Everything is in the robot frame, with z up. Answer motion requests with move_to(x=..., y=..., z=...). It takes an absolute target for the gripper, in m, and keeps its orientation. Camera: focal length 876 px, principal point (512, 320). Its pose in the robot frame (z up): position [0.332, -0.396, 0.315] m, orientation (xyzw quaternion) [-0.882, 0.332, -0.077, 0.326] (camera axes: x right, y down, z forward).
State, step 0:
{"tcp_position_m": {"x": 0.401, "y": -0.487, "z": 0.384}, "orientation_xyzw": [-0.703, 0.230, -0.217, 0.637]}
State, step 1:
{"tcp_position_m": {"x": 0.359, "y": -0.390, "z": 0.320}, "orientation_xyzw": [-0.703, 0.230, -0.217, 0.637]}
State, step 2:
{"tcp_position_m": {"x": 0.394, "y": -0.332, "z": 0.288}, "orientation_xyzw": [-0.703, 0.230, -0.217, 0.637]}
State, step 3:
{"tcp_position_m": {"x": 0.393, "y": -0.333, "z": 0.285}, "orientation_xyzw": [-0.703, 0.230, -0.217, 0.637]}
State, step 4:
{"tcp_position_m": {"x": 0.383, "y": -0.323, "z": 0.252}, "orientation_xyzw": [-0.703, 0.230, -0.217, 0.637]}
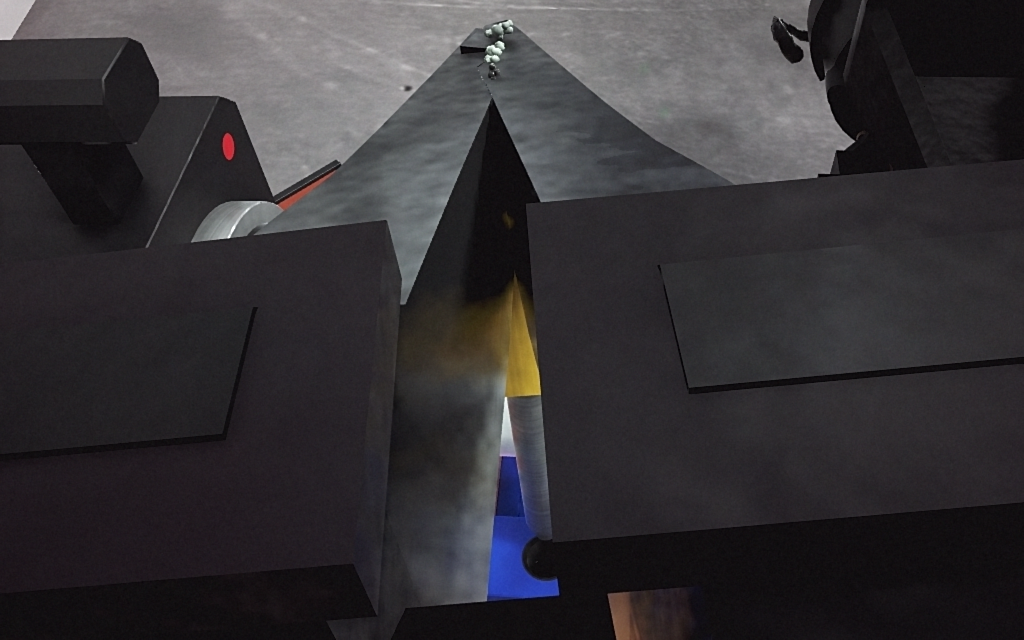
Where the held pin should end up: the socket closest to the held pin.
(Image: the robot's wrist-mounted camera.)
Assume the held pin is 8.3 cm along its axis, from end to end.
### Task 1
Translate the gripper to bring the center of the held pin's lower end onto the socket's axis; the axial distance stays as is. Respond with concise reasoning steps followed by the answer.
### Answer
Now at {"x": 0.383, "y": -0.323, "z": 0.252}
Move by {"x": -0.003, "y": -0.003, "z": 0.000}
x: 0.383 - 0.003 = 0.380
y: -0.323 - 0.003 = -0.326
z: 0.252 + 0.000 = 0.252
Final answer: move_to(x=0.380, y=-0.326, z=0.252)

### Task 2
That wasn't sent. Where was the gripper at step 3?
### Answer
{"x": 0.393, "y": -0.333, "z": 0.285}
